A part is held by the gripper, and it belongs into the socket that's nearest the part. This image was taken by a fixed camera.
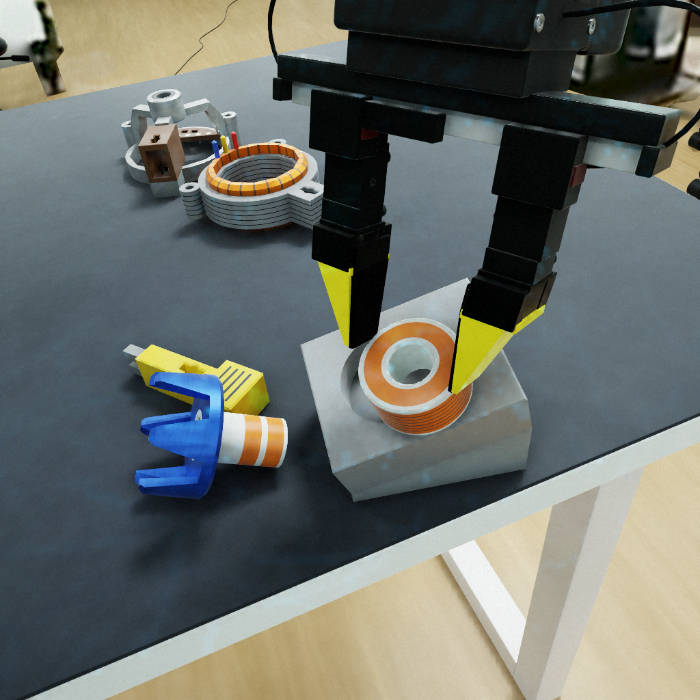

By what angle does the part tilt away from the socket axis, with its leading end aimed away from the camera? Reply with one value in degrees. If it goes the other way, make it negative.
1
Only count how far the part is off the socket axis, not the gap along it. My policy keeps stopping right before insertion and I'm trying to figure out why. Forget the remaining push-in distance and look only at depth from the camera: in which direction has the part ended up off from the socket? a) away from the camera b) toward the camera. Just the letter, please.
b
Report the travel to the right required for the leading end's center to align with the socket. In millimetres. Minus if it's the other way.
-10
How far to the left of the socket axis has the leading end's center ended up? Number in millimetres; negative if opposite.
-10
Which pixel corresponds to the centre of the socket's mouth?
(390, 374)
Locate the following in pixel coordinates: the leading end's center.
(421, 388)
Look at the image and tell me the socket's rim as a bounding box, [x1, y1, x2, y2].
[340, 329, 443, 422]
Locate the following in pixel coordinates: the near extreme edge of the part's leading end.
(442, 430)
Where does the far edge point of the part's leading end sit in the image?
(403, 350)
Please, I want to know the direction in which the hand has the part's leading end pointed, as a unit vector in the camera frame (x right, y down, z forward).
[0.30, 0.50, 0.81]
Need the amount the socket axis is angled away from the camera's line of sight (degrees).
33°
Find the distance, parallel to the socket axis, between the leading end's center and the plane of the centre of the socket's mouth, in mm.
2 mm
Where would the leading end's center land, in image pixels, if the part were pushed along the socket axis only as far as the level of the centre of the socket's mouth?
(422, 390)
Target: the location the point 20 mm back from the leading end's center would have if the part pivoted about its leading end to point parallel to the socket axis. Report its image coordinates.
(411, 366)
